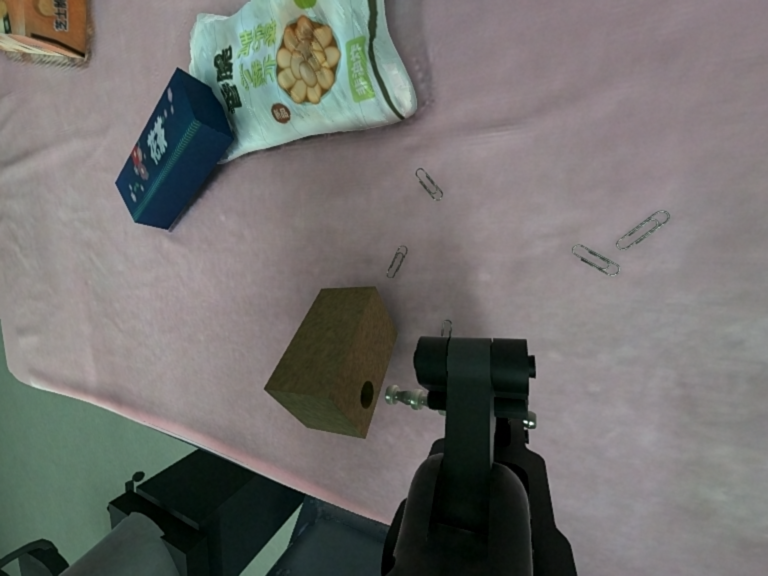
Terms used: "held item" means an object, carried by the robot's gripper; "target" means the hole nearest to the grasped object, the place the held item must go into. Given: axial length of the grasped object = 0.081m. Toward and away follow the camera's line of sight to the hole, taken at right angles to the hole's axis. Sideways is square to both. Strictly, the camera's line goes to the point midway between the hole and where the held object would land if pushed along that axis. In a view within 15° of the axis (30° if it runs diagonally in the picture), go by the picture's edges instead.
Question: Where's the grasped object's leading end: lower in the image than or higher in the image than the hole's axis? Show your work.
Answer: Leading end at (389, 394), hole at (367, 394)
Gap along the axis ≈ 15.7 mm
Pushed straight in, it lands at (366, 391)
Its miss has a component of 3.0 px toward the top of the picture
Scale that way ≈ 1.67 px/mm
Offset = 3.0 / 1.67 = 1.8 mm
Answer: higher
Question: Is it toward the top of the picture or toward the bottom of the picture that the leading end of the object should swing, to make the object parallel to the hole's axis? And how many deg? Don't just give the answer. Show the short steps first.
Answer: Leading end at (389, 394)
50 mm back along its center line: (471, 409)
If it were straight, that would be at (473, 404)
The difference has a component of 5.2 px toward the bottom of the picture
At about 1.99 px/mm, that's 5.2 / 1.99 = 2.6 mm
Its tail end leans asin(2.6 / 50) = 3° that way, so its leading end points toward the top of the picture
Answer: down, 3°
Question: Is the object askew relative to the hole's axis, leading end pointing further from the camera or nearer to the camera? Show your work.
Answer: If it were straight, the object would be seen about 67° from end-on
It's seen about 62° from end-on
Its tail end leans 67 - 62 = 5° nearer to the camera, so its leading end points further from the camera
Answer: further
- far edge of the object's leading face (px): (393, 394)
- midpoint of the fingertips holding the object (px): (495, 417)
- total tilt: 5°
